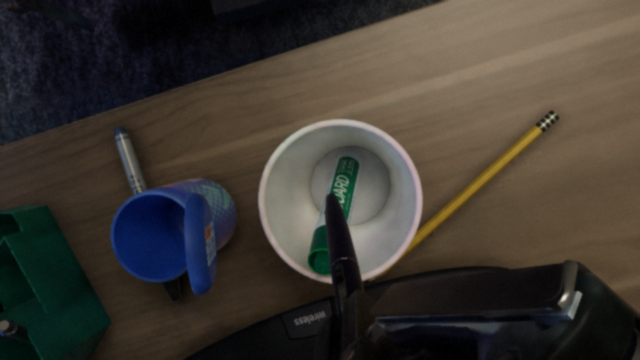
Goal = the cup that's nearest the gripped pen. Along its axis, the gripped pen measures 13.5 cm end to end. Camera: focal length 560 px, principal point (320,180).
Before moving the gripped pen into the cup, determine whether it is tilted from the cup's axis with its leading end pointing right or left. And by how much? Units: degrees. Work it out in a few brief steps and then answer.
Leading end at (331,198)
50 mm back along its center line: (340,244)
If it were straight, that would be at (320,212)
The difference has a component of 19.0 px right
At about 2.48 px/mm, that's 19.0 / 2.48 = 7.7 mm
Its tail end leans asin(7.7 / 50) = 9° that way, so its leading end points left
=> left, 9°
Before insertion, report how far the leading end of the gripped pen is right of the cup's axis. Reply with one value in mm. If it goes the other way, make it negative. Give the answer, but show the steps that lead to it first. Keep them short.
Leading end at (331,198), cup at (339,202)
Gap along the axis ≈ 27.7 mm
Pushed straight in, it lands at (335,192)
Its miss has a component of 3.1 px left
Scale that way ≈ 1.86 px/mm
Offset = 3.1 / 1.86 = 1.7 mm
=> -1.7
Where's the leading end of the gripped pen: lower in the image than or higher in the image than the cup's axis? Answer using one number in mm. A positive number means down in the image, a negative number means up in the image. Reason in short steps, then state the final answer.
Leading end at (331,198), cup at (339,202)
Gap along the axis ≈ 27.7 mm
Pushed straight in, it lands at (335,192)
Its miss has a component of 10.8 px up in the image
Scale that way ≈ 1.85 px/mm
Offset = 10.8 / 1.85 = 5.8 mm
=> -5.8
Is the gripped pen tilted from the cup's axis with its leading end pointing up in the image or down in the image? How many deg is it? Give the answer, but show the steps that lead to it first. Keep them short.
Leading end at (331,198)
50 mm back along its center line: (340,244)
If it were straight, that would be at (320,212)
The difference has a component of 32.7 px down in the image
At about 2.46 px/mm, that's 32.7 / 2.46 = 13.3 mm
Its tail end leans asin(13.3 / 50) = 15° that way, so its leading end points up in the image
=> up, 15°
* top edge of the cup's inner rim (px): (339,125)
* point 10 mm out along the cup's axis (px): (337,205)
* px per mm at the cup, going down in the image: 1.8
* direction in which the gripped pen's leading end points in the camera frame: [-0.05, -0.35, 0.94]
